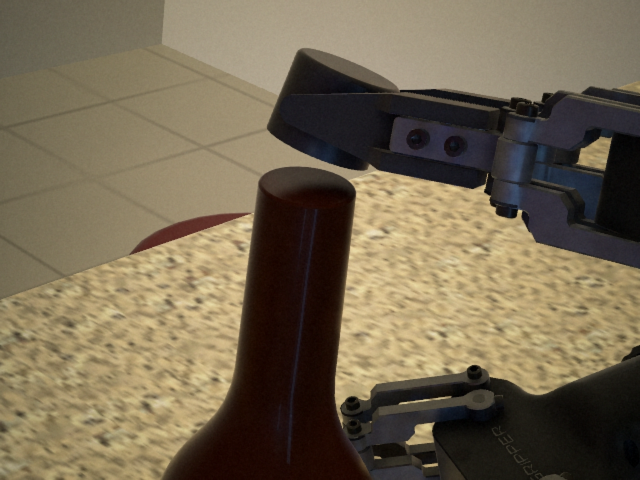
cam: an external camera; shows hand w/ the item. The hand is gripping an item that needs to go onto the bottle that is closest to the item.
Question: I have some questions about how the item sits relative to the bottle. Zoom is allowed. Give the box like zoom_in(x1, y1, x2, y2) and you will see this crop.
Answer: zoom_in(190, 40, 400, 250)
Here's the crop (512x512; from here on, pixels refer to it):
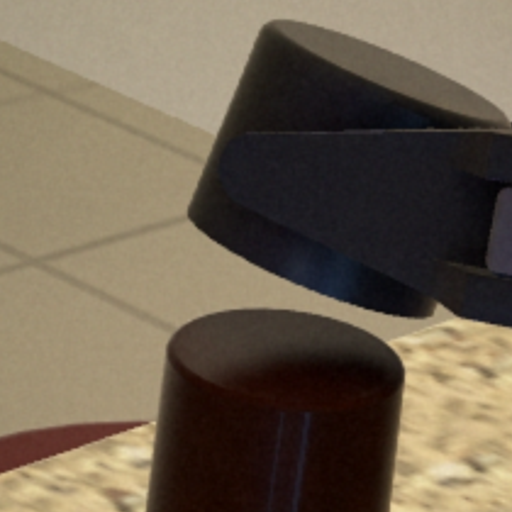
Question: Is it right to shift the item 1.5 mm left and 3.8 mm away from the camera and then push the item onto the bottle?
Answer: No. That move goes the wrong way. Swing the item's top 15 degrees left and 10 degrees towards the camera, pivoting on its bottom. Shift the item 1.5 mm left and 3.8 mm towards the camera. Then slide it straight on.
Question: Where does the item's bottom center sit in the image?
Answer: (311,260)
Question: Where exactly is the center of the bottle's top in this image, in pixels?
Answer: (286,354)
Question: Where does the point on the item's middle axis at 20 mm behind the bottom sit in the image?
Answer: (377,101)
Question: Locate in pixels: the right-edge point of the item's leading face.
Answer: (435,310)
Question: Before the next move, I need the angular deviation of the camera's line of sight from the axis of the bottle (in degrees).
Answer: 66 degrees
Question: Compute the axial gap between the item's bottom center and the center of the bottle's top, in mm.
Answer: 10.4 mm
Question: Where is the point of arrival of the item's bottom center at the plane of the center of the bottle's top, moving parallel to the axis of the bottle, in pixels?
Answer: (301,342)
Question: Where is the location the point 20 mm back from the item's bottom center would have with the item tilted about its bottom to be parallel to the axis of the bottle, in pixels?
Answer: (331,98)
